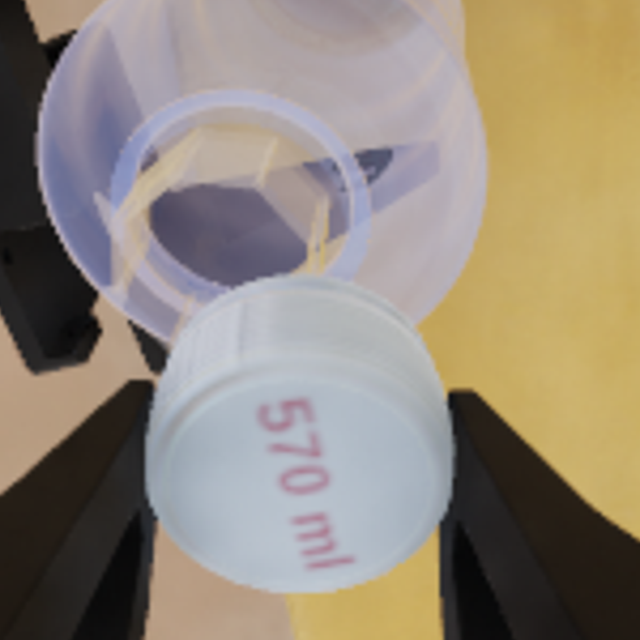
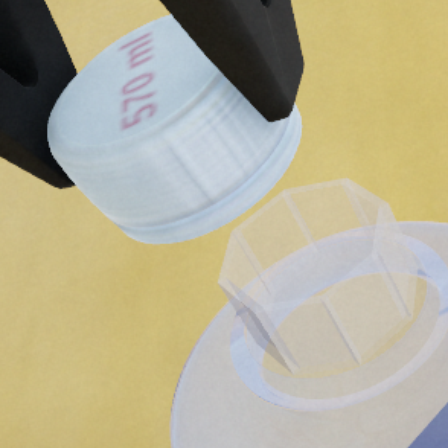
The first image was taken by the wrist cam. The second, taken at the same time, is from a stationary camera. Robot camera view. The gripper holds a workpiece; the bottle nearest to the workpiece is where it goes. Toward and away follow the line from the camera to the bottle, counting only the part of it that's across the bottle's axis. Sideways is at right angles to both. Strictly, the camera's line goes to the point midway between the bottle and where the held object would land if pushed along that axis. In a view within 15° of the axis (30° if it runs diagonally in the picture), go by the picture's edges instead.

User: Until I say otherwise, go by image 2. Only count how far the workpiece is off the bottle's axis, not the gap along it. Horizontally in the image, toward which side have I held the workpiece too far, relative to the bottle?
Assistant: The left.
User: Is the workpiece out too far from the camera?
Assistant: Yes
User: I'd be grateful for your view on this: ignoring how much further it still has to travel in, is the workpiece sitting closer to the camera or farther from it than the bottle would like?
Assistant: farther
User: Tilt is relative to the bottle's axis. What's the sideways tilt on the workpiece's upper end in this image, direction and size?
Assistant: Left, 5°
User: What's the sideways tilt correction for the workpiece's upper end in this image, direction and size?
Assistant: Right, 5°
